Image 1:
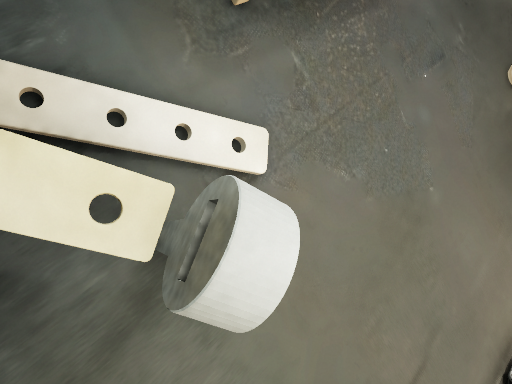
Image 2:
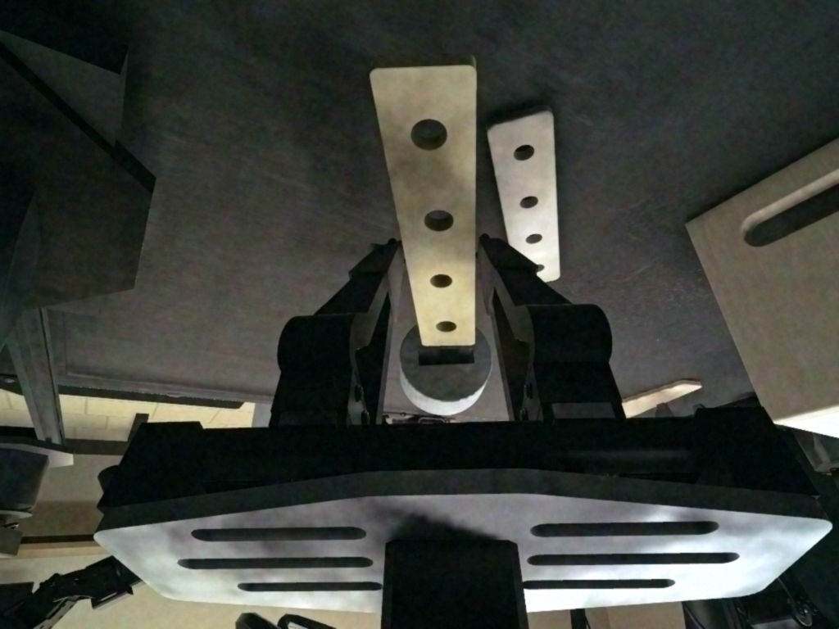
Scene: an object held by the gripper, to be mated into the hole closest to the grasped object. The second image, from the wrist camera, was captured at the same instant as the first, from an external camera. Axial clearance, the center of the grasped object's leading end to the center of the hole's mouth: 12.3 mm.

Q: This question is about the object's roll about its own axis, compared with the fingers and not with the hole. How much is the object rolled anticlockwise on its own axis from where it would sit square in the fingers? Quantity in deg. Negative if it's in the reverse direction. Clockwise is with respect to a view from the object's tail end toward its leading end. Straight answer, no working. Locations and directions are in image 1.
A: -2

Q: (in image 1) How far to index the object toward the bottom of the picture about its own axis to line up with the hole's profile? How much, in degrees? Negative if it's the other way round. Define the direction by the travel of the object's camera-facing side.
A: -4

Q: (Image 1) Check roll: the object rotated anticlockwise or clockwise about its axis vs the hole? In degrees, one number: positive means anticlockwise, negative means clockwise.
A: -4

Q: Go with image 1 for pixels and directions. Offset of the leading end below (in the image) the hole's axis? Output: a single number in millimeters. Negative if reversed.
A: 0

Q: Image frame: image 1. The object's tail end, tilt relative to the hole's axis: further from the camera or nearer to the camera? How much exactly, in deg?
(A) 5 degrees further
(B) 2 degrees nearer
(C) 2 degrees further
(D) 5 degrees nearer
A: A

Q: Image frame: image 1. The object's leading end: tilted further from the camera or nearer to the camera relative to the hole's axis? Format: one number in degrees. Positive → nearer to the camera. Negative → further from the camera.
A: 5

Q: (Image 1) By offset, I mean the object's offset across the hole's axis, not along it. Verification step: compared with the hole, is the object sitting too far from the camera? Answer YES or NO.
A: YES

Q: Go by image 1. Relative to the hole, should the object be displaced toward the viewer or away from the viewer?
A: Toward the viewer

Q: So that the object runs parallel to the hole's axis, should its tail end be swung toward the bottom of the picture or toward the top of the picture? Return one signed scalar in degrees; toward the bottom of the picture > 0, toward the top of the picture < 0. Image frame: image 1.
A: -8

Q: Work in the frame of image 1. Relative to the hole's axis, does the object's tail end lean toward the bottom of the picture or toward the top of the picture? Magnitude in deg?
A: Down, 8 degrees
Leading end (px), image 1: (163, 223)
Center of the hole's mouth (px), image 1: (197, 238)
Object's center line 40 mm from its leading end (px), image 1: (34, 186)
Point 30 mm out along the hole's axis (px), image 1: (114, 202)
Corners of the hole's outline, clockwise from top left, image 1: (208, 200), (218, 198), (185, 282), (176, 278)
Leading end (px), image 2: (448, 340)
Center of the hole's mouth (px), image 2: (446, 356)
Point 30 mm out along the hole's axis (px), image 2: (451, 332)
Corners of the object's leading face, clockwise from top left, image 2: (423, 336), (474, 334), (474, 345), (423, 346)
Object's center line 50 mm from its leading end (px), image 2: (444, 283)
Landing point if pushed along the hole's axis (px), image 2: (446, 350)
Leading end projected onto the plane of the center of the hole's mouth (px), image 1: (194, 236)

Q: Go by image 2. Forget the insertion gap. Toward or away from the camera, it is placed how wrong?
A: Too far away from the camera

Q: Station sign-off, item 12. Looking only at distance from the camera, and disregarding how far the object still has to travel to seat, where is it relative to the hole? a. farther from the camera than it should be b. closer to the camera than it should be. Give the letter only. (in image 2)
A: a
